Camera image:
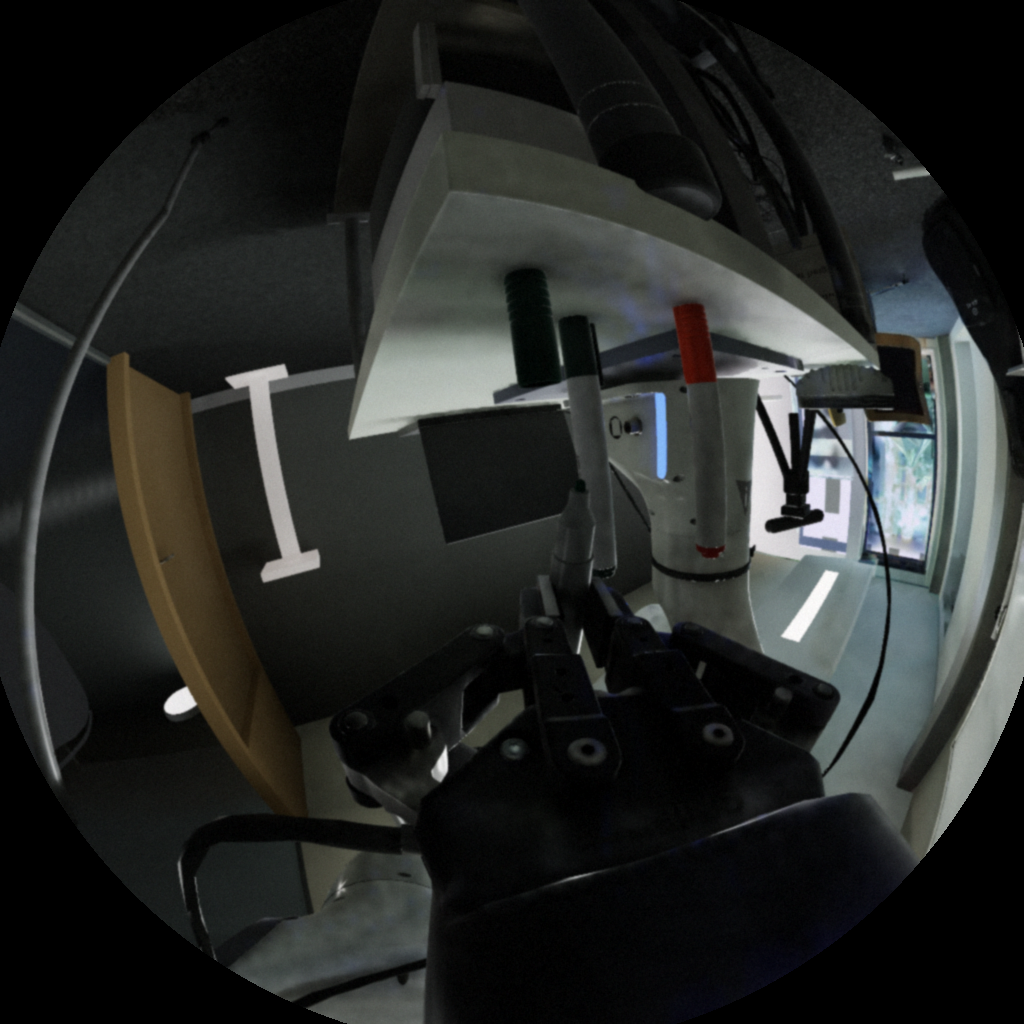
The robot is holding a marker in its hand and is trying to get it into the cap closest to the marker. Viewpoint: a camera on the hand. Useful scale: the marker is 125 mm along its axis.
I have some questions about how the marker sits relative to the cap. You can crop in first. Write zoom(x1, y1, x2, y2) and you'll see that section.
zoom(410, 310, 650, 550)
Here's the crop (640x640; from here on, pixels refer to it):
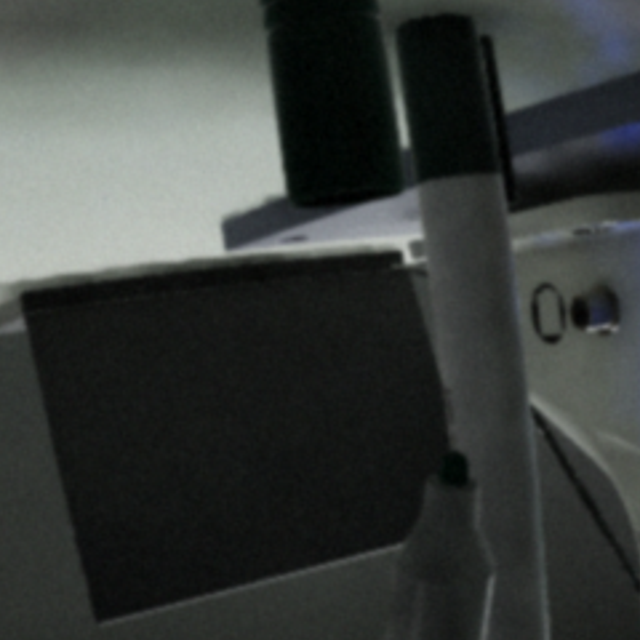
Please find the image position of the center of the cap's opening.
x=347, y=197
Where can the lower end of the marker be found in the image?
x=456, y=452
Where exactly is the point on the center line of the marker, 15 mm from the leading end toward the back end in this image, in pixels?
x=446, y=555
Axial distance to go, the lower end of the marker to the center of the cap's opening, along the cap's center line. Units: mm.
35.6 mm
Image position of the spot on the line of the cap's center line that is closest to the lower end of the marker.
x=385, y=458
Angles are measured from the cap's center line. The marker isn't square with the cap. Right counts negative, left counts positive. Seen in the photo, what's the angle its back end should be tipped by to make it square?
-11°
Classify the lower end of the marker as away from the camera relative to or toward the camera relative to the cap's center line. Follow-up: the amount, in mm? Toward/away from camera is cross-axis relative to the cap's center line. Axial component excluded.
Unclear from this view: probably between 14.0 mm toward and 1.0 mm toward. I'd look again from closer, or from another side.
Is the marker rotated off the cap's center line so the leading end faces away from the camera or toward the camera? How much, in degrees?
toward, 11 degrees
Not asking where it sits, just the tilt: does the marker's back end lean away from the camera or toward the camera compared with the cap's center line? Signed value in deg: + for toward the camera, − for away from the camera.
-11
